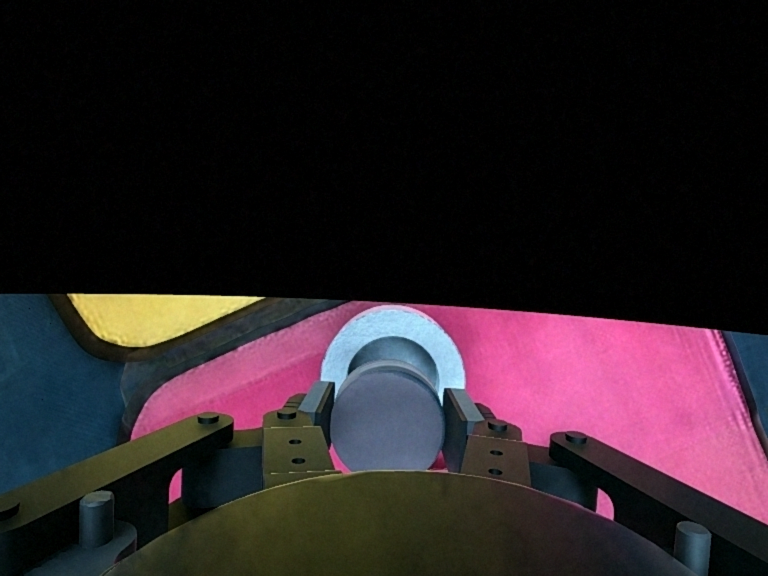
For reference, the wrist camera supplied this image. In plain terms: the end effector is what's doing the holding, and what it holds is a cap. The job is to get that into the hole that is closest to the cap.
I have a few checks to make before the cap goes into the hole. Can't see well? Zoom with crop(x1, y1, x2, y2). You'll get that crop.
crop(280, 310, 480, 510)
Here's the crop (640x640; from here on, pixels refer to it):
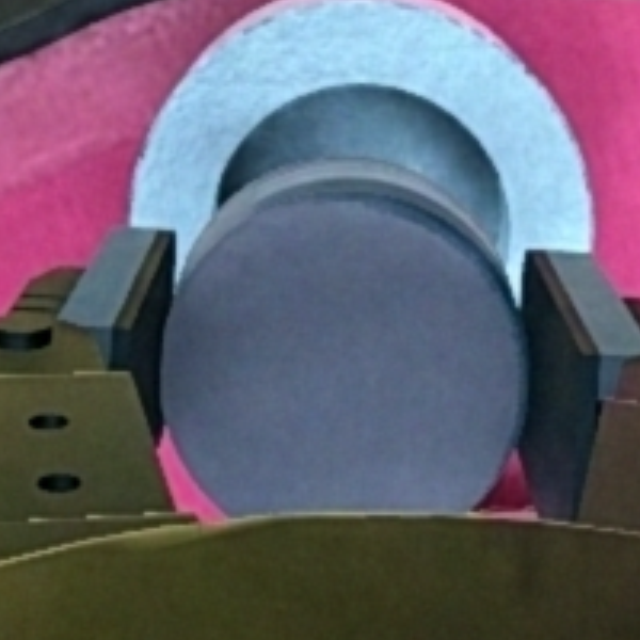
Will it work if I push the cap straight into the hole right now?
No. Shift the cap 2.3 mm to the right and 3.1 mm toward the top of the picture. Then push it straight in.
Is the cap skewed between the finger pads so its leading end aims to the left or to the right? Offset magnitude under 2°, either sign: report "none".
none
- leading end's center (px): (343, 323)
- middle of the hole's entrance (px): (360, 233)
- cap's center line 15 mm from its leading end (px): (344, 365)
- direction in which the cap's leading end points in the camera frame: [0.00, -0.05, 1.00]
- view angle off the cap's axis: 17°
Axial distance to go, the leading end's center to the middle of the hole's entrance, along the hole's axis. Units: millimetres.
Hard to tell from nearly end-on: probably 20 to 42 mm. A look from the side would settle it.
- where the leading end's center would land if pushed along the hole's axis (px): (343, 255)
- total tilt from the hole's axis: 0°
